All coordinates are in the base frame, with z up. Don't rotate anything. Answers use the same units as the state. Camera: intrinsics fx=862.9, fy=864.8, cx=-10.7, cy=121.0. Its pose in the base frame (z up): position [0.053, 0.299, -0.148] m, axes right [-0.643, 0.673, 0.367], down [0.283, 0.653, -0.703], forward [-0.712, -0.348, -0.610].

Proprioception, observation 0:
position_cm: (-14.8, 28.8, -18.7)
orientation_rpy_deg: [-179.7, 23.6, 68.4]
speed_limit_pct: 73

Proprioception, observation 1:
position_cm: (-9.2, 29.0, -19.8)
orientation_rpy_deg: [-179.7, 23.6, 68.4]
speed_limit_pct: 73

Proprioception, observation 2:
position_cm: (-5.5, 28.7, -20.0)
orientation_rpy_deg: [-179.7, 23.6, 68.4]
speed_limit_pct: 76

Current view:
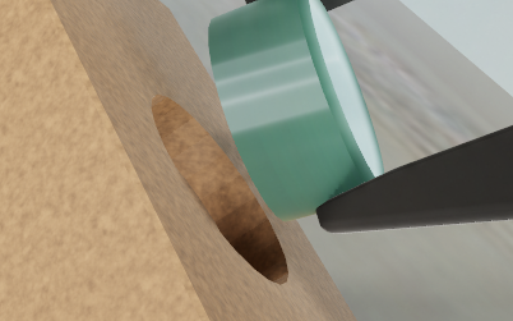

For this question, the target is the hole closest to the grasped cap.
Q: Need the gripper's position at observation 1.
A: (-9.2, 29.0, -19.8)

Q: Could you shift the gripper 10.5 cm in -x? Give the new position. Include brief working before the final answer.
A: Now at (-5.5, 28.7, -20.0)
Move by (-10.5, 0.0, 0.0)
x: -5.5 - 10.5 = -16.0
y: 28.7 + 0.0 = 28.7
z: -20.0 + 0.0 = -20.0
=> (-16.0, 28.7, -20.0)
